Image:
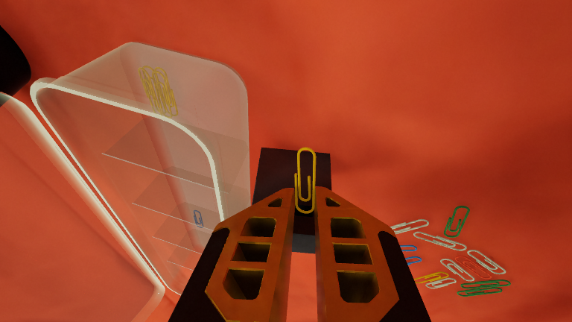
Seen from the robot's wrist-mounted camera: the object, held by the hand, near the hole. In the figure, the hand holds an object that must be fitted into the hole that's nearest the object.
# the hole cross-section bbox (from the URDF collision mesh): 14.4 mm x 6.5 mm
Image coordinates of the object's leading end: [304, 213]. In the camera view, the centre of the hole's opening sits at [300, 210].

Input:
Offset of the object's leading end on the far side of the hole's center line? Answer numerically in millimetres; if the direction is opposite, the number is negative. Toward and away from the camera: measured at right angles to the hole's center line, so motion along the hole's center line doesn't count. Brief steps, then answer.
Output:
Leading end at [304, 213], hole at [300, 210]
Gap along the axis ≈ 11.5 mm
Pushed straight in, it lands at [302, 225]
Its miss has a component of 14.1 px toward the camera
Scale that way ≈ 1.76 px/mm
Offset = 14.1 / 1.76 = 8.0 mm
=> -8.0
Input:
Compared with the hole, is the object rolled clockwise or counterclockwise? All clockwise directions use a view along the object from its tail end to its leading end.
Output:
clockwise
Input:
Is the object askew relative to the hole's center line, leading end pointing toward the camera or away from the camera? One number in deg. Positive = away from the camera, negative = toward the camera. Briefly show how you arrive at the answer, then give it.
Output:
If it were straight, the object would be seen about 31° from end-on
It's seen about 47° from end-on
Its tail end leans 47 - 31 = 16° away from the camera, so its leading end points toward the camera
=> -16
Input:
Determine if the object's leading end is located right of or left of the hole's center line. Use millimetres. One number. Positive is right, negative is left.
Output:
2.5
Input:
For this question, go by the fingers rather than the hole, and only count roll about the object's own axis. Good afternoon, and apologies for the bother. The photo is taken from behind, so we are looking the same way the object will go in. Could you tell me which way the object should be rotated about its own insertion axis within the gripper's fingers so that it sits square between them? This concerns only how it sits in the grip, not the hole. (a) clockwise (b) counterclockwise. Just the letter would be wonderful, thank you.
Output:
b
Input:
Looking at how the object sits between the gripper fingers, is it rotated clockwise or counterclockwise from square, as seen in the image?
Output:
Clockwise
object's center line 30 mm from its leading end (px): [304, 157]
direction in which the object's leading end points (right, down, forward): [0.04, 0.84, 0.54]
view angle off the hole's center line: 32 degrees
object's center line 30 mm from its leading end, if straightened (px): [313, 172]
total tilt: 18 degrees
